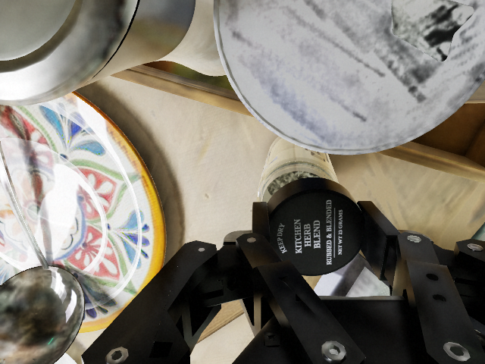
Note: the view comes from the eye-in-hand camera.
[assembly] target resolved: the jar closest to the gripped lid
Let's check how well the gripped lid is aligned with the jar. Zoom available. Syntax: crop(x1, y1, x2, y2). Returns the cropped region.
crop(250, 140, 410, 300)
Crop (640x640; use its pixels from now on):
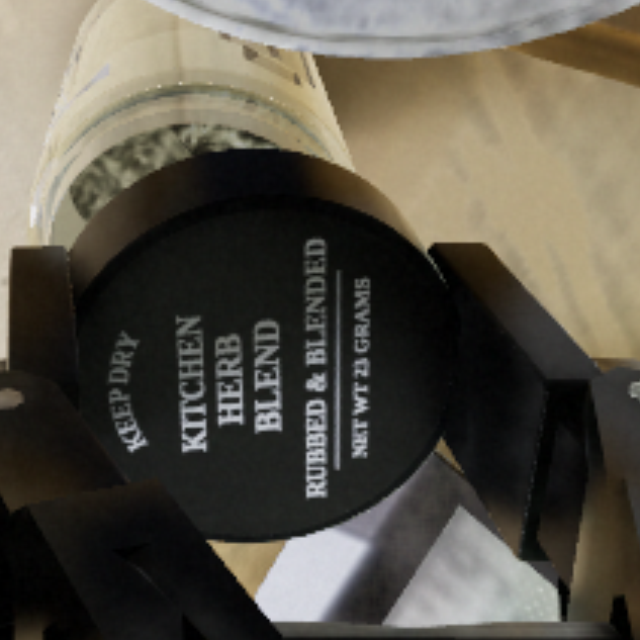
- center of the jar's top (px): (194, 267)
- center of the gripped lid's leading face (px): (239, 322)
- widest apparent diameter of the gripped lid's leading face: 386 px
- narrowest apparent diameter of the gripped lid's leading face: 329 px
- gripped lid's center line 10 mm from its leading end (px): (253, 363)
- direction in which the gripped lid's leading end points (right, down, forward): [0.02, -0.39, 0.92]
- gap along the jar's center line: 5.4 mm
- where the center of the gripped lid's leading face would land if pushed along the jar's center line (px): (237, 304)
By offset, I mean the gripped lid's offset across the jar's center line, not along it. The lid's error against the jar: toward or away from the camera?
Away
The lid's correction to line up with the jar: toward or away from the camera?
Toward
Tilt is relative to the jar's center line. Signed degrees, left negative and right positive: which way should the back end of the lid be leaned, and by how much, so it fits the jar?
-7°
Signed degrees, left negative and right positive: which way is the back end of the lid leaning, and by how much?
+7°
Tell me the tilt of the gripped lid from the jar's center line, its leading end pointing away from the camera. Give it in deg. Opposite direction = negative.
-4
